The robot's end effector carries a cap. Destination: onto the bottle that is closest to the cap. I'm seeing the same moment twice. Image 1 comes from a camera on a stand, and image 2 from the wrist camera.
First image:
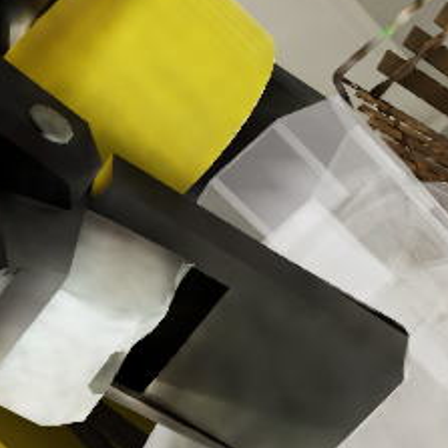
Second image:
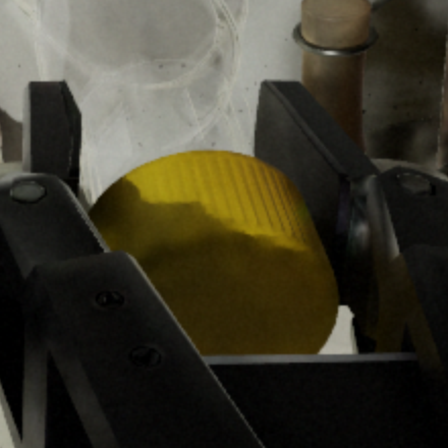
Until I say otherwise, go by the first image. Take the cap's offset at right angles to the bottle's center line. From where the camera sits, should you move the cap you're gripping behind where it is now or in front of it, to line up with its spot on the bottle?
In front
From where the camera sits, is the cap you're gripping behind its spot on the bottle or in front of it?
Behind
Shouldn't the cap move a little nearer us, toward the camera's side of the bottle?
Yes
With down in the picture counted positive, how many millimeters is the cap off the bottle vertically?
4.4 mm
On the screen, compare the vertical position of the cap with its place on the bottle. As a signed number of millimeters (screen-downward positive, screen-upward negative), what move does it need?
-4.4 mm
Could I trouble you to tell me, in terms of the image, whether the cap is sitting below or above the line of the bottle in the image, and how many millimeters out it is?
Below, 4.4 mm
